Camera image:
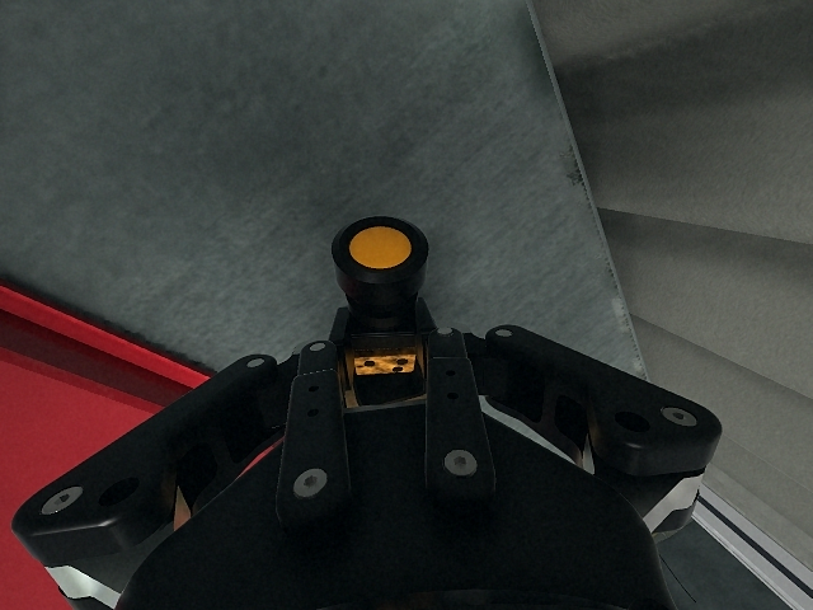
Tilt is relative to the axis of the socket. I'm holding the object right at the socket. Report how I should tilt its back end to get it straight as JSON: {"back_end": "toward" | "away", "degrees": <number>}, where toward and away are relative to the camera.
{"back_end": "away", "degrees": 13}
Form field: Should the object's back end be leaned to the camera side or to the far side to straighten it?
The back end should be leaned 13° to the far side.
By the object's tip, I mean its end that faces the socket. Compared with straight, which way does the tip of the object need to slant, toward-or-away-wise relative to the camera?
Toward the camera
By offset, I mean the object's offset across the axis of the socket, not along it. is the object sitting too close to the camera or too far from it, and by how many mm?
too far from the camera, 5.2 mm
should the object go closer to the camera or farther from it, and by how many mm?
closer to the camera, 5.2 mm
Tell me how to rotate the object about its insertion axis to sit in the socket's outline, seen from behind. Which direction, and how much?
Counterclockwise, 13 degrees
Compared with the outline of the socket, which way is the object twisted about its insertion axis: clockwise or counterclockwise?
It's twisted clockwise.
